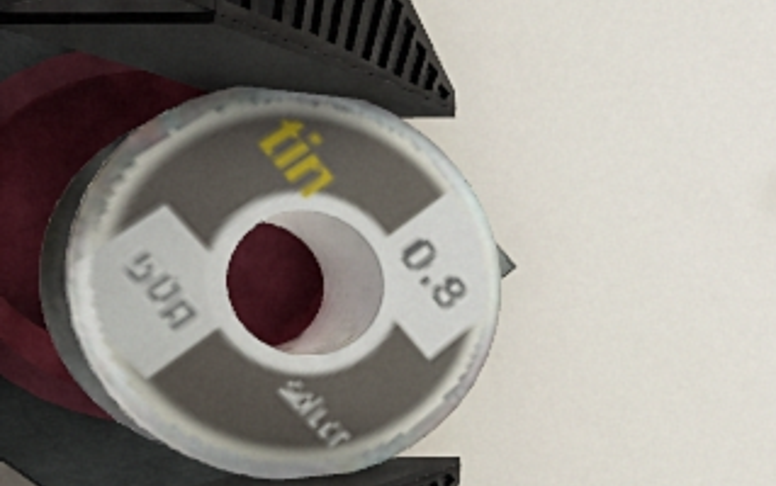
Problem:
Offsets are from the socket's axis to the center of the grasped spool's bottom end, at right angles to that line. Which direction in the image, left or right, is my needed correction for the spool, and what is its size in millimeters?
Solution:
Left, 9.5 mm
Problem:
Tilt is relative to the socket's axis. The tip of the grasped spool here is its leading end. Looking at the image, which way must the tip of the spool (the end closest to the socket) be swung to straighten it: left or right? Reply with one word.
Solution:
right
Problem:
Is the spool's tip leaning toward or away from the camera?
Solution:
It's leaning away from the camera.
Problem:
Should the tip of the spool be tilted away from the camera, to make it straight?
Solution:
No
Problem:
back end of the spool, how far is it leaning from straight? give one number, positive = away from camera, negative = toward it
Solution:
-17°
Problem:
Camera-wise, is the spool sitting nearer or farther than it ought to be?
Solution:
farther
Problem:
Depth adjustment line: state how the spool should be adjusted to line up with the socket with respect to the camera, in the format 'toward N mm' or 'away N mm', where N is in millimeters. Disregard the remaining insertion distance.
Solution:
toward 3.9 mm
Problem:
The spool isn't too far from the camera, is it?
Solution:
Yes, it is.
